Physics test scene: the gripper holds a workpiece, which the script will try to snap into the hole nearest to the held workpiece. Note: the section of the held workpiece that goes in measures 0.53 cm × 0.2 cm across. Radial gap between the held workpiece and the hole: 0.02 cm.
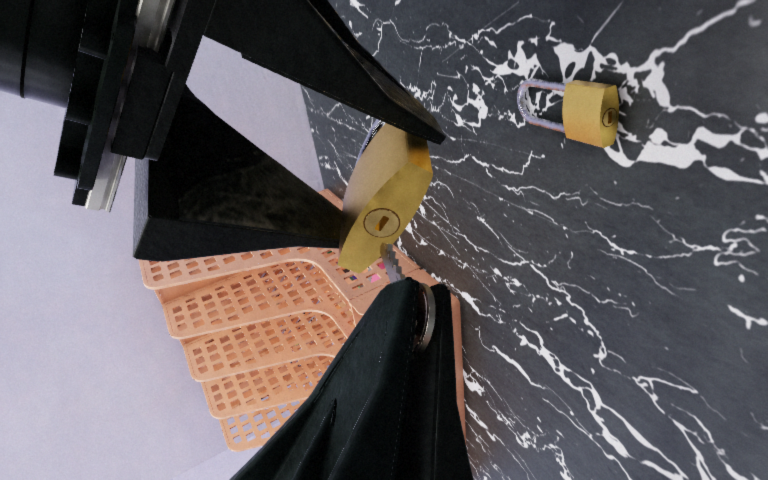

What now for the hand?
Swing the workpiece's back end 12° to the left and 4° away from the viewer, pivoting on its leading end. Twist it 10° clockwise, as seen from its back end. Then guide it straight in.
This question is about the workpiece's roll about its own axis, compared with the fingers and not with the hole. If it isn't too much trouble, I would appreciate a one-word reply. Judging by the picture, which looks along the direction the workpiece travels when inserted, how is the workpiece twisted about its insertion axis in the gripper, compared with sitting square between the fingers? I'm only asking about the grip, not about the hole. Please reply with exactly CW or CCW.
CCW
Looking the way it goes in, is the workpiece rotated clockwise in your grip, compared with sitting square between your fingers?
No
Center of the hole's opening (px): [381, 223]
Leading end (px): [383, 245]
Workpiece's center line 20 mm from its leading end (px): [399, 287]
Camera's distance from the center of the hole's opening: 15.1 cm
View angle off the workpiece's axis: 38°
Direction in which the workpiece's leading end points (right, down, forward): [-0.22, -0.56, 0.80]
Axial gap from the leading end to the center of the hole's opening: 11.3 mm
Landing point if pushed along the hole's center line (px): [382, 222]
